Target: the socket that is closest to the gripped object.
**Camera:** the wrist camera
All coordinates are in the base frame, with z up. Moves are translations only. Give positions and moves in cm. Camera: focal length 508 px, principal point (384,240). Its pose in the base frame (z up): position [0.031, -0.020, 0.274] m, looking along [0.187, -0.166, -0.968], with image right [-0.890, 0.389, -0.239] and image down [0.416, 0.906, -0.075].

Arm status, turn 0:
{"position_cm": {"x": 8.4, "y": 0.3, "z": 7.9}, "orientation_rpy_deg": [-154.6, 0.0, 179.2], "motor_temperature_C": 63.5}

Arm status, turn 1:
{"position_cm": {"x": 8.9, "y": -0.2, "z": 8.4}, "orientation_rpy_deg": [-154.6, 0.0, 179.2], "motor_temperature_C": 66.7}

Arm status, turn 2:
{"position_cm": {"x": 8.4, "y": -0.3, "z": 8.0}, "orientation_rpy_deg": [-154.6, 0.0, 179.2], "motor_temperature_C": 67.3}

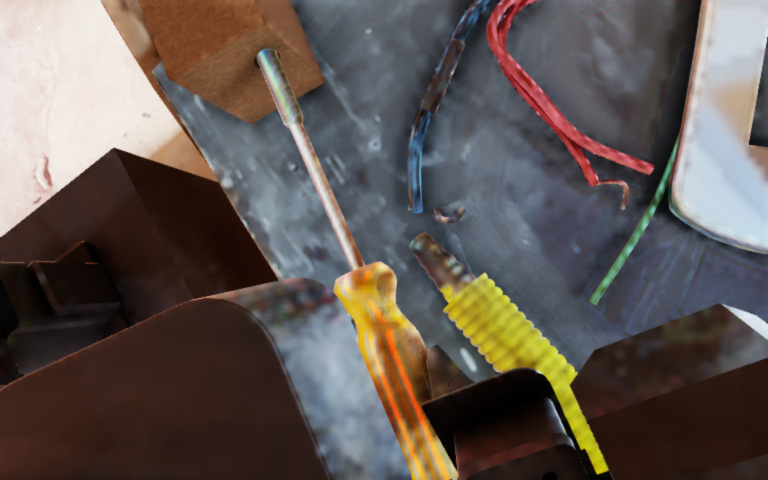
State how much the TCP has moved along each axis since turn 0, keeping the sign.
{"x": 0.0, "y": -0.6, "z": 0.1}
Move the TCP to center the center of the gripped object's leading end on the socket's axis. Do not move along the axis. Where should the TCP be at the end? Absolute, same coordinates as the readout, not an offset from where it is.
{"x": 8.6, "y": -0.3, "z": 7.3}
